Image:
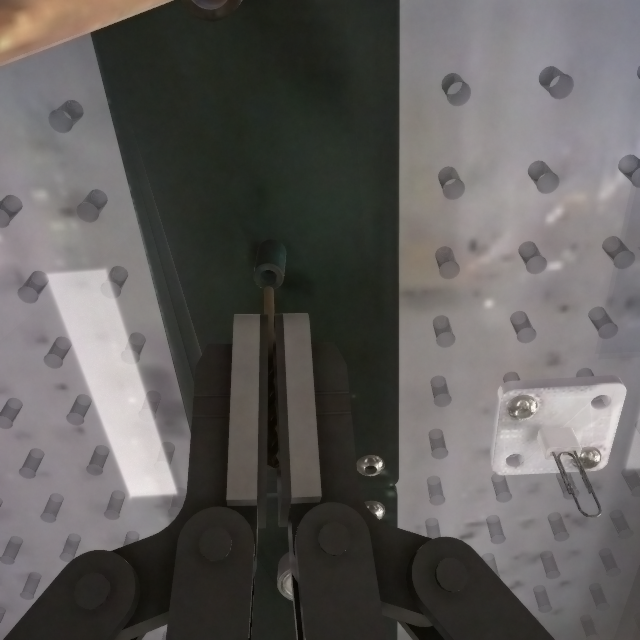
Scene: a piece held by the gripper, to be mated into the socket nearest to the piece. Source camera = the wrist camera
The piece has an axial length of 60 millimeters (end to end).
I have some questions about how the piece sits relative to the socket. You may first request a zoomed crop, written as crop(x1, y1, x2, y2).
crop(220, 230, 350, 360)
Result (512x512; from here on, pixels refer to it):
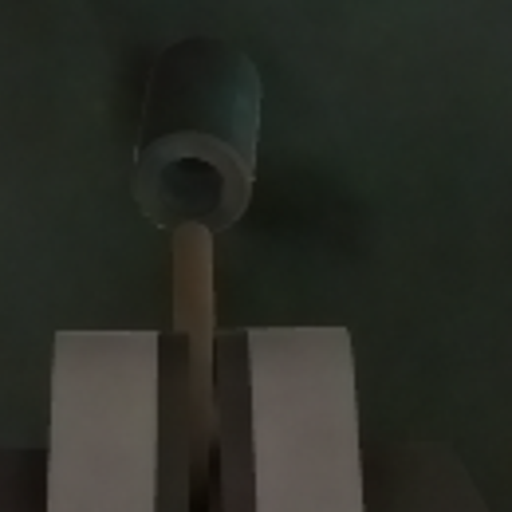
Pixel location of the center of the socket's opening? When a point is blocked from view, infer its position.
[190, 187]
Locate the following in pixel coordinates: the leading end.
[191, 235]
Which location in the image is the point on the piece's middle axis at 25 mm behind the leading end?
[198, 468]
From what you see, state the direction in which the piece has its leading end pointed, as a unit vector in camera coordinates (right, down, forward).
[-0.08, -0.57, 0.82]
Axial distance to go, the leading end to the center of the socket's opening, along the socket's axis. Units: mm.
3.5 mm
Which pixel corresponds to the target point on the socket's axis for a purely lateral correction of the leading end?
[187, 215]
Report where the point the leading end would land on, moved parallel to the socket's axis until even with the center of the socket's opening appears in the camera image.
[195, 208]
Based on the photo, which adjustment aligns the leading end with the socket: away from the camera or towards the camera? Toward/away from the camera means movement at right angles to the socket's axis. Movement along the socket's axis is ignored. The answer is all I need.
towards
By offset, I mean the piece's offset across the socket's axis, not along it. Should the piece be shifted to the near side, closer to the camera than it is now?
Yes
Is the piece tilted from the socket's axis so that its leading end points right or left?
left
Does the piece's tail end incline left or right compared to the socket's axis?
right
